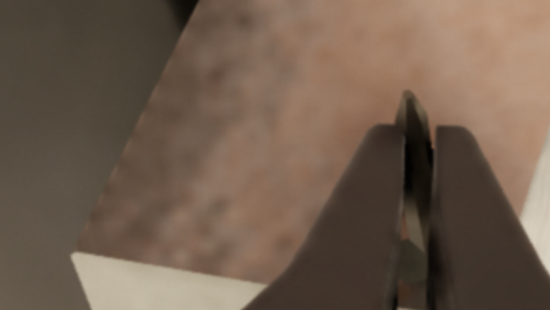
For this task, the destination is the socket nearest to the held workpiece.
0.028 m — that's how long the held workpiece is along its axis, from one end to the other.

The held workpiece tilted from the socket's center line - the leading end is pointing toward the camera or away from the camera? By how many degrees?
12.9° away

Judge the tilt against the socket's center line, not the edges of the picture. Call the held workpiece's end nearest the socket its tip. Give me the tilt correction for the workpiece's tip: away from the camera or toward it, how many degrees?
Toward the camera, 12.9°

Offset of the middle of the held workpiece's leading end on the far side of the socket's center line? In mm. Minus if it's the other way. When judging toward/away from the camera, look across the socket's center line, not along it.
1.7

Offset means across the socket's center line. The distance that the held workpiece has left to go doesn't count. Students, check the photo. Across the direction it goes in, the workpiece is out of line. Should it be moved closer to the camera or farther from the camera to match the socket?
Closer

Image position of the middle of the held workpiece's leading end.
(431, 234)

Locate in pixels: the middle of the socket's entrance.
(416, 259)

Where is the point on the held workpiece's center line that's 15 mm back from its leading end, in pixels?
(419, 164)

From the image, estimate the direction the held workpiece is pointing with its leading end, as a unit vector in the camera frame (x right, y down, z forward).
[0.09, 0.46, 0.88]

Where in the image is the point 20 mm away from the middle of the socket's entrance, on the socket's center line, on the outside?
(394, 126)

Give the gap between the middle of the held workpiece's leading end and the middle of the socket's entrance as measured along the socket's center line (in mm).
1.5

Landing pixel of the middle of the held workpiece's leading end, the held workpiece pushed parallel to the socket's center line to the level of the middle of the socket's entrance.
(432, 243)

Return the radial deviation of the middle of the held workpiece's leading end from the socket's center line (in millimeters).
2.5
